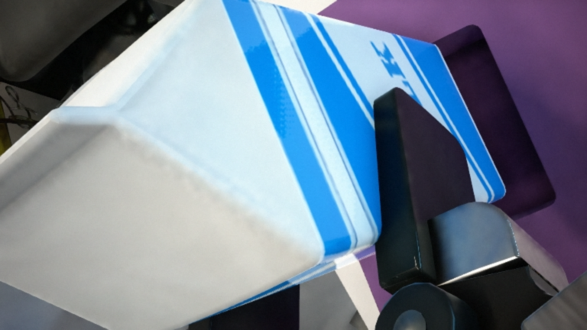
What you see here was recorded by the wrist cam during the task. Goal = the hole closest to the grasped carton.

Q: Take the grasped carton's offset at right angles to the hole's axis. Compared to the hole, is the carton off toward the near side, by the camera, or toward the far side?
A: Toward the far side, 6.0 mm.

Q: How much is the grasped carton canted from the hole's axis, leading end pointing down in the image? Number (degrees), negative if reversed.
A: +2

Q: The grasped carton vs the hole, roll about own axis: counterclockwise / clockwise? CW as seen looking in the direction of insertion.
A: Counterclockwise

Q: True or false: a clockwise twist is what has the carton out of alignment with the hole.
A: False
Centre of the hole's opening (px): [430, 148]
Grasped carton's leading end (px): [404, 151]
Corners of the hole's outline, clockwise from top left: [324, 102], [475, 17], [561, 205], [390, 264]
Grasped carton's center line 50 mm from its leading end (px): [283, 164]
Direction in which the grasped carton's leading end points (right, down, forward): [0.57, -0.06, 0.82]
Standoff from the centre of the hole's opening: 1.9 mm
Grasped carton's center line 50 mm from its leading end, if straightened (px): [284, 175]
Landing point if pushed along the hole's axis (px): [407, 151]
